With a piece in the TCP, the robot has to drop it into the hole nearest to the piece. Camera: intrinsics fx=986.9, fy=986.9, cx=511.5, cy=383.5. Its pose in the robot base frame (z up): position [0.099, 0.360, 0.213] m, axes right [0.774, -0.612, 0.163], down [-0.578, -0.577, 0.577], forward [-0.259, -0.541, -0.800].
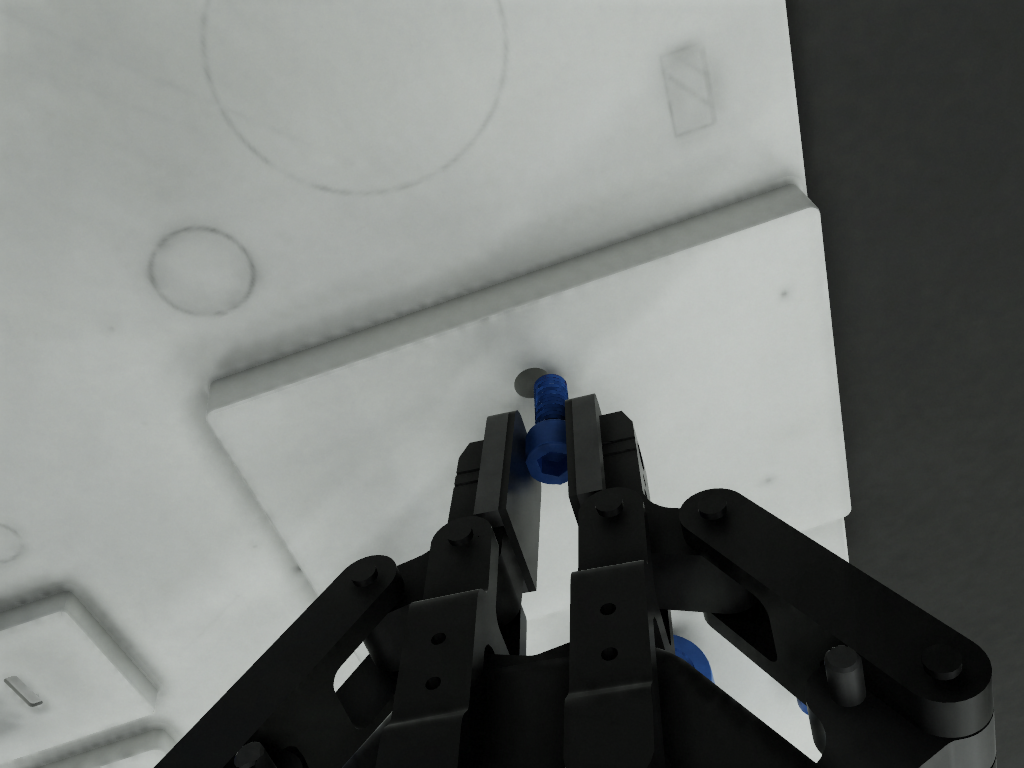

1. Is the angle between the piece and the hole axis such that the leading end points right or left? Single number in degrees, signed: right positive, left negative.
9.2

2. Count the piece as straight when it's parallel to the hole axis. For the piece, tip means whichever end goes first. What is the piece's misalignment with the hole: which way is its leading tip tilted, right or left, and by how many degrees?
Right, 9.2 degrees

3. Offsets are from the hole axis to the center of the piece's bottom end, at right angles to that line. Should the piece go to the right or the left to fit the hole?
It should go to the left.

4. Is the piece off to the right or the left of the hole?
It's off to the right.

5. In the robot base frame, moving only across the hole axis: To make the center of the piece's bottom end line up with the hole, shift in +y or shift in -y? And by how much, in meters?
+y, 0.002 m

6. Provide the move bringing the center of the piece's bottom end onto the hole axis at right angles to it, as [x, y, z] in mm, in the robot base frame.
[-3.3, 2.2, 0.0]

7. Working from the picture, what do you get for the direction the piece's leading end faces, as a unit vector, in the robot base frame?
[0.14, -0.08, -0.99]

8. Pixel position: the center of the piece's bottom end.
(550, 385)

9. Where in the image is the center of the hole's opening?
(532, 383)

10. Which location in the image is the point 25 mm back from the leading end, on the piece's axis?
(554, 454)

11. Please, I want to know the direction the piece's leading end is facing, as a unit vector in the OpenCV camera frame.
[-0.01, -0.61, 0.80]

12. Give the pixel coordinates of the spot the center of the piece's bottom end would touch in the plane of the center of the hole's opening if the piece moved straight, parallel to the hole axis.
(548, 380)
